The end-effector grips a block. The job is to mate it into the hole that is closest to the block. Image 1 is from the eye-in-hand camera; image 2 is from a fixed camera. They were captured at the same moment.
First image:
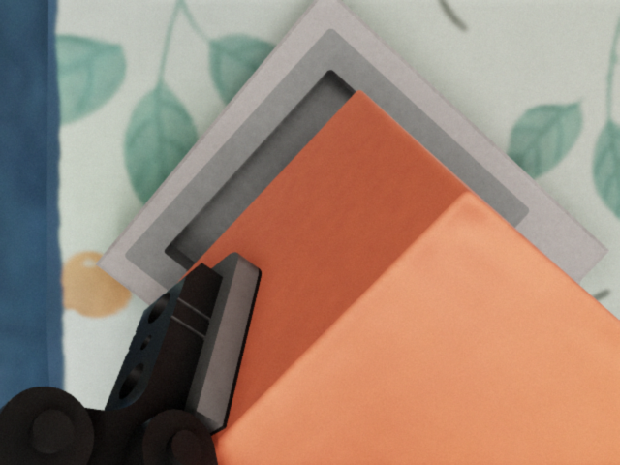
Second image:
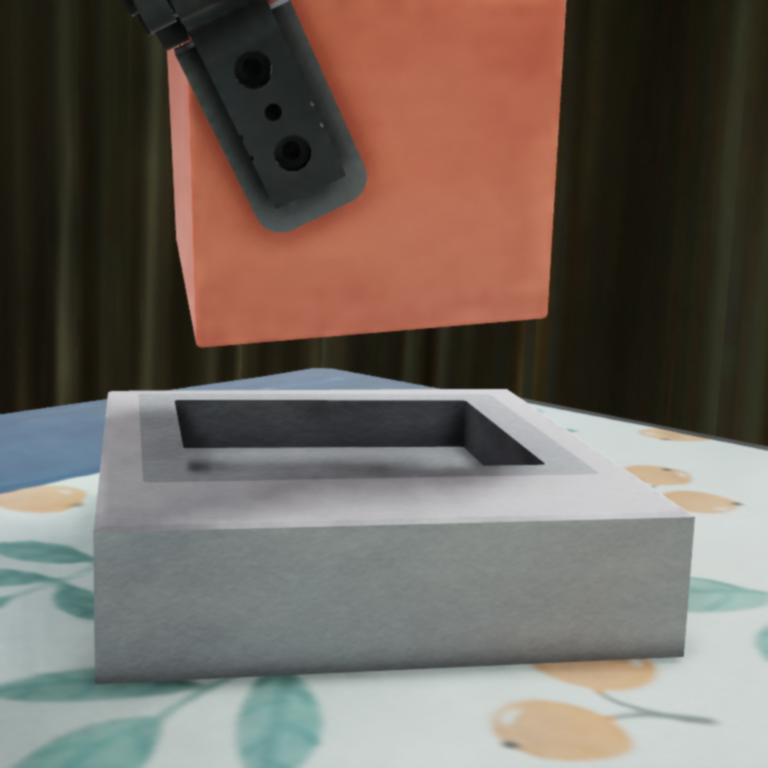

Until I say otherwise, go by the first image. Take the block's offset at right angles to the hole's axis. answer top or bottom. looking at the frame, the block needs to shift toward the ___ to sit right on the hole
top

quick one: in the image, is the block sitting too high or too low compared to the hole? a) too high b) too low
b

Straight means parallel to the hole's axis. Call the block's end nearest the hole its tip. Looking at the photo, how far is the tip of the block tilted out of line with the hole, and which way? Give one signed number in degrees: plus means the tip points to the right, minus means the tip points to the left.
-6.9°

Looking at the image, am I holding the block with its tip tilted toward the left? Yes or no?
Yes

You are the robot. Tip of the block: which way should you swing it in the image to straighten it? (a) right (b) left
a

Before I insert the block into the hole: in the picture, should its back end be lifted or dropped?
Lifted

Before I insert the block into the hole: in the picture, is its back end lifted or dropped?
Dropped

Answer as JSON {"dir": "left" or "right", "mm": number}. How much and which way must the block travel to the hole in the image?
{"dir": "left", "mm": 2.2}
